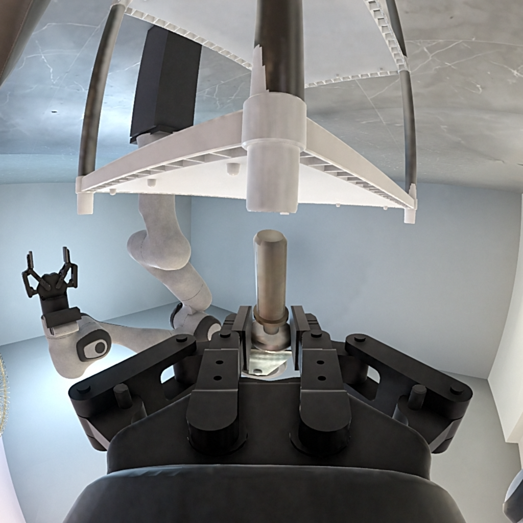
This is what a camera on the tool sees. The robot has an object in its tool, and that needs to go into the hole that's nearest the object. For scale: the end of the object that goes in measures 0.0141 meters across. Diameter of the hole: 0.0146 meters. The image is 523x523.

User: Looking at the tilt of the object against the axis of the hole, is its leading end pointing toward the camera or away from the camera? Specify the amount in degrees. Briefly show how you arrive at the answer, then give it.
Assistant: If it were straight, the object would be seen about 94° from end-on
It's seen about 124° from end-on
Its tail end leans 124 - 94 = 30° away from the camera, so its leading end points toward the camera
Final answer: toward, 30 degrees
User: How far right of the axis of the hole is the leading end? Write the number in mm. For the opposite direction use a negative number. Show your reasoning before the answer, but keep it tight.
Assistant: Leading end at [270, 234], hole at [271, 211]
Gap along the axis ≈ 9.2 mm
Pushed straight in, it lands at [271, 211]
Its miss has a component of 0.5 px left
Scale that way ≈ 2.52 px/mm
Offset = 0.5 / 2.52 = 0.2 mm
Final answer: -0.2
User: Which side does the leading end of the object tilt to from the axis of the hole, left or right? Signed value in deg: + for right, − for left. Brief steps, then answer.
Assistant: Leading end at [270, 234]
50 mm back along its center line: [267, 315]
If it were straight, that would be at [265, 347]
The difference has a component of 0.8 px right
At about 2.06 px/mm, that's 0.8 / 2.06 = 0.4 mm
Its tail end leans asin(0.4 / 50) = 0° that way
Final answer: 0
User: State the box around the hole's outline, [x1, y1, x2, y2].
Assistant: [252, 211, 290, 212]
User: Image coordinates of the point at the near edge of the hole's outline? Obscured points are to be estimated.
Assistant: [271, 211]
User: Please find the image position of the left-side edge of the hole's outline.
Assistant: [252, 211]
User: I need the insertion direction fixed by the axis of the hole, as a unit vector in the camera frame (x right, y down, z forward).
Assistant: [0.03, -0.98, -0.18]
